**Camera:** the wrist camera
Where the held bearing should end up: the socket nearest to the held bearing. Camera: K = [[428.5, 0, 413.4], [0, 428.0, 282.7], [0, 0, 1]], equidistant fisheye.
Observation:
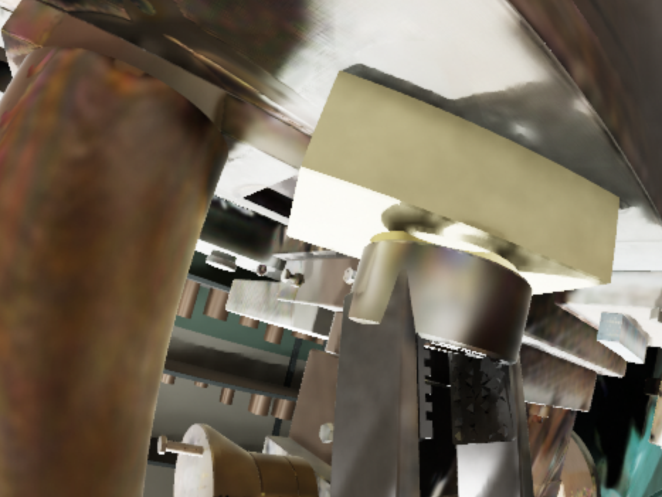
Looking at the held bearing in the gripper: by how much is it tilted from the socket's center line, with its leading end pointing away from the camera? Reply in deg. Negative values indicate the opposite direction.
-1
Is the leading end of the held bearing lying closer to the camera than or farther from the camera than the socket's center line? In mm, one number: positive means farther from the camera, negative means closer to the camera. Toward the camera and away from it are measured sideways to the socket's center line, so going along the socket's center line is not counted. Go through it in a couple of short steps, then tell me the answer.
Leading end at (447, 270), socket at (443, 260)
Gap along the axis ≈ 10.1 mm
Pushed straight in, it lands at (455, 238)
Its miss has a component of 24.1 px closer to the camera
Scale that way ≈ 0.85 px/mm
Offset = 24.1 / 0.85 = 28.4 mm
=> -28.4
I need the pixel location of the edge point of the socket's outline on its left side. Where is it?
(370, 243)
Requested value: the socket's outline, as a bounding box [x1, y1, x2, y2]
[370, 231, 517, 283]
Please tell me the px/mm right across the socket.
2.8
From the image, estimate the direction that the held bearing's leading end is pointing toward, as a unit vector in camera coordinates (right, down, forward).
[0.25, -0.95, 0.18]
